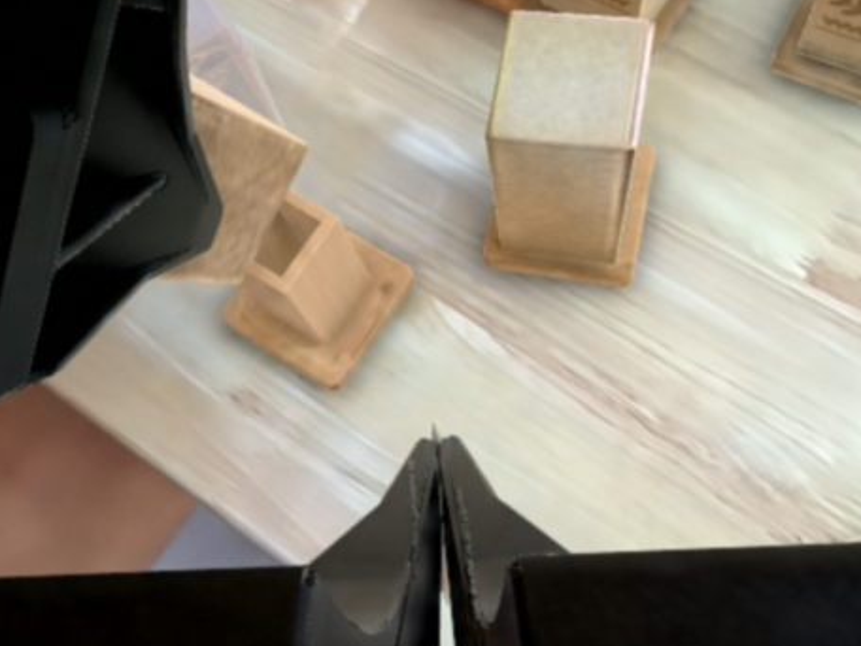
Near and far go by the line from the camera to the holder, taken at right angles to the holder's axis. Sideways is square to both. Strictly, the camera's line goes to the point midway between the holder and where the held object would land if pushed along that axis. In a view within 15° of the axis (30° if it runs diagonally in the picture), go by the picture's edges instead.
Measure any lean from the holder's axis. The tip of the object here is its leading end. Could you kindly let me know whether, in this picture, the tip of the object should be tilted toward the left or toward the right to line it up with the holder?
The tip should be tilted toward the left.
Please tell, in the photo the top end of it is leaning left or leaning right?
left
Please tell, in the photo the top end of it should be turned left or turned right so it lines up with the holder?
right
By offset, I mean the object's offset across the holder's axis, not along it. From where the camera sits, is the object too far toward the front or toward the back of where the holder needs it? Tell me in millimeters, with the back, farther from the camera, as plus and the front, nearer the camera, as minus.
-1 mm
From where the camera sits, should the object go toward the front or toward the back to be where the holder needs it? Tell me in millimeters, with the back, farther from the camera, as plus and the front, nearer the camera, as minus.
+1 mm
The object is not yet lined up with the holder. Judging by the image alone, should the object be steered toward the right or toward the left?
Toward the right
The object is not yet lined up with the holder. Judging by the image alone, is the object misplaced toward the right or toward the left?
Toward the left
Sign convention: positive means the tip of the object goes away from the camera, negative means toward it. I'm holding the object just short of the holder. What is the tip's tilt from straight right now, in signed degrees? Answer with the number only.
11
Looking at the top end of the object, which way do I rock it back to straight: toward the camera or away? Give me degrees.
Away from the camera, 11°
